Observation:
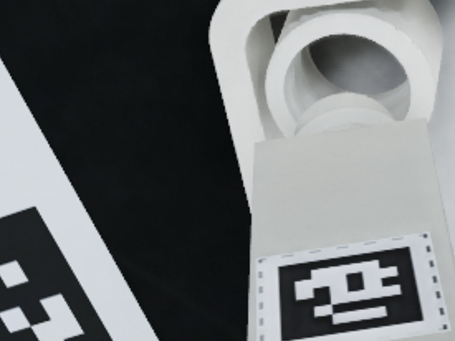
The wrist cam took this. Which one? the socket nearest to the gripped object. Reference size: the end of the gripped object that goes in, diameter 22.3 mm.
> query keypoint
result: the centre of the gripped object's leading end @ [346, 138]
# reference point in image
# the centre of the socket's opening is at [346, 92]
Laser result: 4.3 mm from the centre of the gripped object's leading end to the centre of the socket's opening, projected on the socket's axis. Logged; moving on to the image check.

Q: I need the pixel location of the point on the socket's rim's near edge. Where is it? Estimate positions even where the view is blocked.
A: [361, 36]

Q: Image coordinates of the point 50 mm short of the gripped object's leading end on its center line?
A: [358, 277]

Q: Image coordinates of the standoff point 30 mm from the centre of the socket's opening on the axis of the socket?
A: [326, 167]

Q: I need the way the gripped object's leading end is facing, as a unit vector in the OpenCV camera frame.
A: [-0.01, -0.48, 0.88]

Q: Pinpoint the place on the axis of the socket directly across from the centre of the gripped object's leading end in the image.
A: [344, 102]

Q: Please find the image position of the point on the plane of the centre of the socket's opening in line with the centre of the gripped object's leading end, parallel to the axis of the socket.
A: [348, 128]

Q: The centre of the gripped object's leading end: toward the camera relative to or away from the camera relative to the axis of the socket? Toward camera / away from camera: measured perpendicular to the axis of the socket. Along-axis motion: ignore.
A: Away

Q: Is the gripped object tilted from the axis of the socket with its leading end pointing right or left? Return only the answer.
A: Left

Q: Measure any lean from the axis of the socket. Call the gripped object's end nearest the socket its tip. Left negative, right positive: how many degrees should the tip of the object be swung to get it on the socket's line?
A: 9°

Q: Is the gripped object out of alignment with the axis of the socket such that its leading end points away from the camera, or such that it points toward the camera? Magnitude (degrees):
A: Away, 3°
